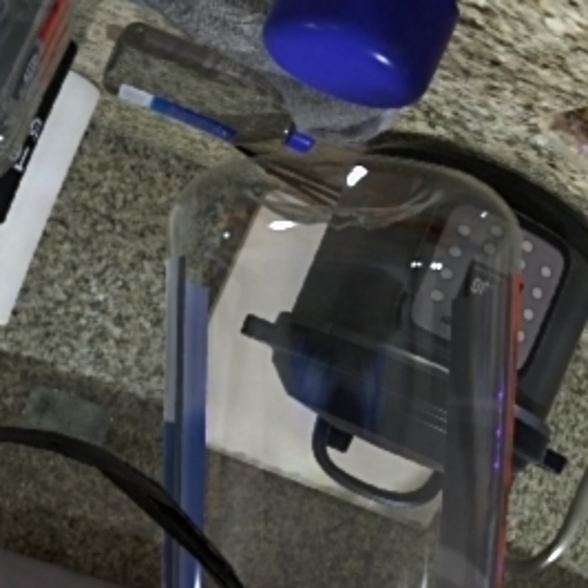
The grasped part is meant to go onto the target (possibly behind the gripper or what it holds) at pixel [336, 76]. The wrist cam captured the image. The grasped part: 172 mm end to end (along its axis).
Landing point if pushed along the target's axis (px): (370, 115)
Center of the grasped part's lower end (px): (340, 184)
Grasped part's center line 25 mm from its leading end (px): (338, 314)
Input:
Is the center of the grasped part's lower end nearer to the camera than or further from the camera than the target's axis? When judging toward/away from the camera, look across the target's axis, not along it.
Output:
Further
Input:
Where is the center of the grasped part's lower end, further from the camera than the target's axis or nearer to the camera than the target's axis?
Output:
Further
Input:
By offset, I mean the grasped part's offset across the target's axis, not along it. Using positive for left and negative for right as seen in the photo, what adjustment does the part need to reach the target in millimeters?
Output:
+8.3 mm
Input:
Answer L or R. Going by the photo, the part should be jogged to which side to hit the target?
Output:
L
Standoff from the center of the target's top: 15.2 mm
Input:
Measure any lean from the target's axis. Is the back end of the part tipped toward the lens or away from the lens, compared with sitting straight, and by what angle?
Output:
Toward the lens, 2°
